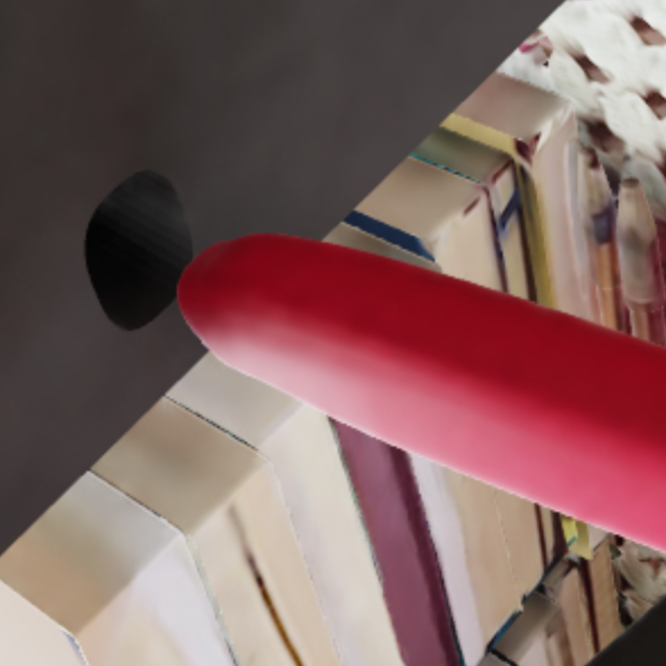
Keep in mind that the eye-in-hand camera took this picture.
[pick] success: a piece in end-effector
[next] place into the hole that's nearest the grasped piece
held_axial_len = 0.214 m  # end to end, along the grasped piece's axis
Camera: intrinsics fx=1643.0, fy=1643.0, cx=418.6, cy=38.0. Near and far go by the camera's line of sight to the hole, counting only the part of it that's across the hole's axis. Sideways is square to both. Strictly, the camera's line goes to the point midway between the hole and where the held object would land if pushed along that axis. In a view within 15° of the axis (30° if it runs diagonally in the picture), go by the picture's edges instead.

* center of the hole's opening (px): (140, 251)
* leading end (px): (194, 278)
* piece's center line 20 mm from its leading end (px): (373, 347)
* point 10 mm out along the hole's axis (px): (216, 295)
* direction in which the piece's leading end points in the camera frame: [-0.81, -0.20, 0.55]
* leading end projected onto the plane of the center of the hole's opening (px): (121, 236)
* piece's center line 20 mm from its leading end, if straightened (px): (364, 377)
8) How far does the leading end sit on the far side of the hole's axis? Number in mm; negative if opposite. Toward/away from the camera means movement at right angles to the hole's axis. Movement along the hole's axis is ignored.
-3.6
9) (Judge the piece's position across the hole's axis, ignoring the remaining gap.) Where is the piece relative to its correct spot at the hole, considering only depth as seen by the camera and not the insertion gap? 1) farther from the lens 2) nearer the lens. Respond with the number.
2
